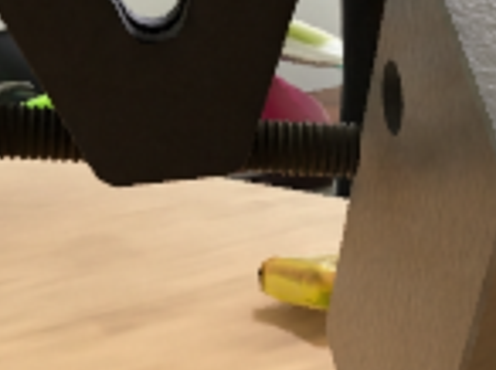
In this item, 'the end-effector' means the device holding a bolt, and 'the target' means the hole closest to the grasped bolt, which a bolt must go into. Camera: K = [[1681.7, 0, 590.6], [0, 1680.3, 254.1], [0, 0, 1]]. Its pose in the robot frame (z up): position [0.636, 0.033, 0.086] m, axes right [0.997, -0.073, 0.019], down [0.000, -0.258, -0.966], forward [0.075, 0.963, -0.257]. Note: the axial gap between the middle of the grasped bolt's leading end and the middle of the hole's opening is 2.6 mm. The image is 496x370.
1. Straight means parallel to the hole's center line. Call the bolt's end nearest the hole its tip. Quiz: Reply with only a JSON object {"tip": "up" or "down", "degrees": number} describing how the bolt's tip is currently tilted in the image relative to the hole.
{"tip": "down", "degrees": 7}

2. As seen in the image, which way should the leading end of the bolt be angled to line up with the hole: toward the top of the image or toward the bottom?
top

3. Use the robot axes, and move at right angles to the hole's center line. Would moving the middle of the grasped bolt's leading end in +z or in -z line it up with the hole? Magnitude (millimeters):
+z, 6.5 mm

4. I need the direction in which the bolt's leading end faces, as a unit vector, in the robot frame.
[0.98, 0.19, -0.09]

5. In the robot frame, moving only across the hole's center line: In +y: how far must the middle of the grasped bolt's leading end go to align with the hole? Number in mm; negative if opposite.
-4.7

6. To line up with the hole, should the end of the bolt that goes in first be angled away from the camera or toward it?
away

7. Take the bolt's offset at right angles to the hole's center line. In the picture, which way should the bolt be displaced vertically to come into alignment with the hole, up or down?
Up

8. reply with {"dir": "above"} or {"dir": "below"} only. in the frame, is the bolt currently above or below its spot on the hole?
{"dir": "below"}

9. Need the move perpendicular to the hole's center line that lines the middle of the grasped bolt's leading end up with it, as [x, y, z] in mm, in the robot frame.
[1.6, -4.7, 6.5]

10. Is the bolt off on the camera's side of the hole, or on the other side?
the other side

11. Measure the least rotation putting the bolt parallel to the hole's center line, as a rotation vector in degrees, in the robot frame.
[2, -5, 7]
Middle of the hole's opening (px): x=392, y=97
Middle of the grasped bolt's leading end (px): x=356, y=151
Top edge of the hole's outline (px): x=389, y=58
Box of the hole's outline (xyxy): [381, 59, 402, 135]
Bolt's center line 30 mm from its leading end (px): x=60, y=134
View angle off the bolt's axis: 82°
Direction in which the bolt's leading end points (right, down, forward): [0.96, 0.04, 0.28]
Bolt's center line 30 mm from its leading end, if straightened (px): x=62, y=169
